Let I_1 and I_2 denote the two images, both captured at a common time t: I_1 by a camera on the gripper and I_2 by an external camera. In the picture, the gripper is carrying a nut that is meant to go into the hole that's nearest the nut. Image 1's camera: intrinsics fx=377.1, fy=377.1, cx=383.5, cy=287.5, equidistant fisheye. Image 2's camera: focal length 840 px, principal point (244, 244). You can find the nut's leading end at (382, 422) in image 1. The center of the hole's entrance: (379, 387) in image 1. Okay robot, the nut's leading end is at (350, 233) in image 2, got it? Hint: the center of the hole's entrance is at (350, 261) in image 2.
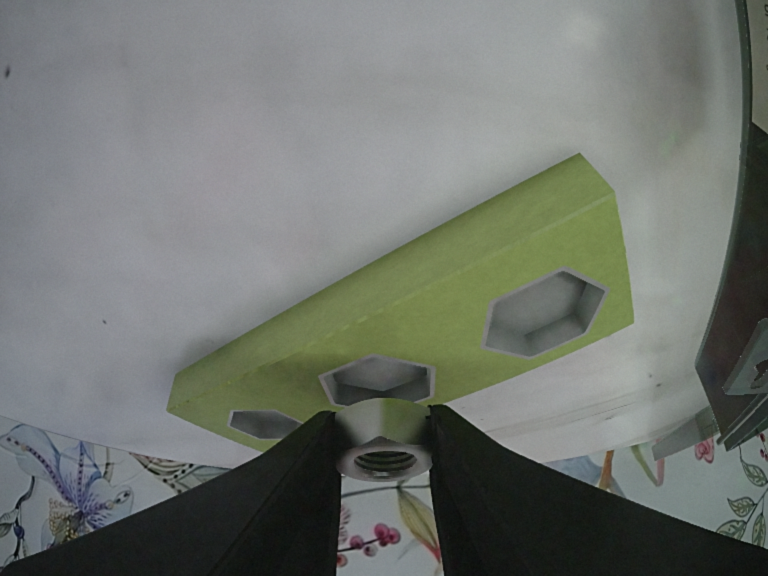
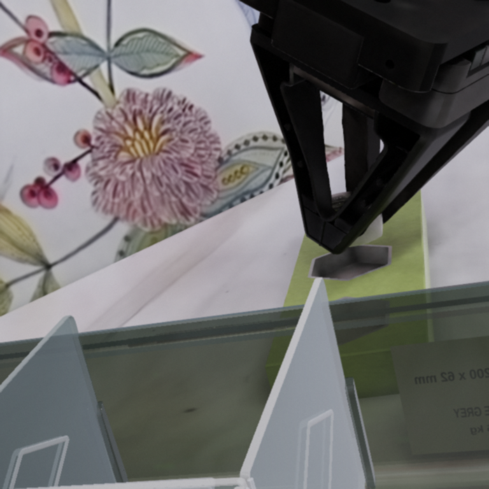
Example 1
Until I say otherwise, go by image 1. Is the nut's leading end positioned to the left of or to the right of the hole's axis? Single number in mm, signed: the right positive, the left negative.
0.3

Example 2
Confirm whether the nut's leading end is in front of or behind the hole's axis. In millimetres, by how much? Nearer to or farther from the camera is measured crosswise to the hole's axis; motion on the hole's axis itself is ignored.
3.0 mm in front

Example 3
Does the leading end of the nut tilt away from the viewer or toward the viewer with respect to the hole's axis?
Away
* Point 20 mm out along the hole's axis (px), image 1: (383, 458)
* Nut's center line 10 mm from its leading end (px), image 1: (384, 458)
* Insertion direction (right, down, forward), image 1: [-0.06, -0.73, 0.68]
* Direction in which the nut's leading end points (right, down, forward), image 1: [-0.04, -0.65, 0.76]
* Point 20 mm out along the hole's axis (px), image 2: (339, 211)
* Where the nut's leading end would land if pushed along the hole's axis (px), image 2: (356, 262)
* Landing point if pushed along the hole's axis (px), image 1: (380, 382)

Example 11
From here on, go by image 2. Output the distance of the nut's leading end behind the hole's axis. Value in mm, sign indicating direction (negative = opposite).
-2.3
